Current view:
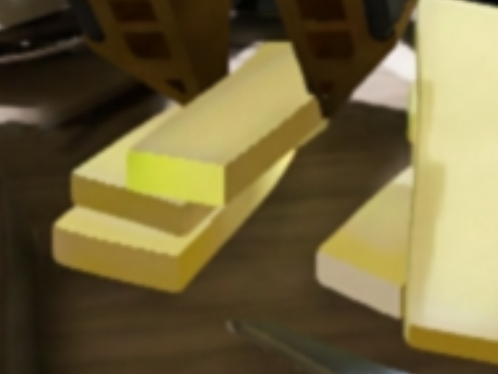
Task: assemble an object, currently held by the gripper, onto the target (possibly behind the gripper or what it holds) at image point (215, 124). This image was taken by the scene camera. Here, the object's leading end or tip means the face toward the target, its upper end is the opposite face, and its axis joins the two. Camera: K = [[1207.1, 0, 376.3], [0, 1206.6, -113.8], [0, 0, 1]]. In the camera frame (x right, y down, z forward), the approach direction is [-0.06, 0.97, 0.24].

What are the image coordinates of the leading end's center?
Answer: (257, 131)
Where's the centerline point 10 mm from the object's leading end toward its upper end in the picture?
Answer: (255, 91)
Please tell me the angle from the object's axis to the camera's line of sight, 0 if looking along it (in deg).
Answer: 72°
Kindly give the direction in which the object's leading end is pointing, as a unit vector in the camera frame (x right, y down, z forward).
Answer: [0.06, 0.99, 0.12]
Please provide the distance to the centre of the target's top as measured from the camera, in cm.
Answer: 32.3 cm
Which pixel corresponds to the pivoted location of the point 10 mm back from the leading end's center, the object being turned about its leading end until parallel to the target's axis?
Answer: (259, 93)
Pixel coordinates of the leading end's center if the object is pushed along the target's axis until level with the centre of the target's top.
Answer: (256, 158)
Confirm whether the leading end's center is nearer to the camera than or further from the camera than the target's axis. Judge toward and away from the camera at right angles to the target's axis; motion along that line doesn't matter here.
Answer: Nearer
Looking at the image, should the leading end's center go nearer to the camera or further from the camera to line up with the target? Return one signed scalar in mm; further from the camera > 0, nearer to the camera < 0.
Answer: 18.4
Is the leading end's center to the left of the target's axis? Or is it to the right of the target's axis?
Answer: Right
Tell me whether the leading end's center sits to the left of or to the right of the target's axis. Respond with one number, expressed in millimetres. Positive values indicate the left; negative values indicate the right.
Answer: -10.7
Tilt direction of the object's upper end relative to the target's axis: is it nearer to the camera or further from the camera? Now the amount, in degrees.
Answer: Further, 8°
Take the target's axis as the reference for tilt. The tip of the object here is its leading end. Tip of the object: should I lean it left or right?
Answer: Left.
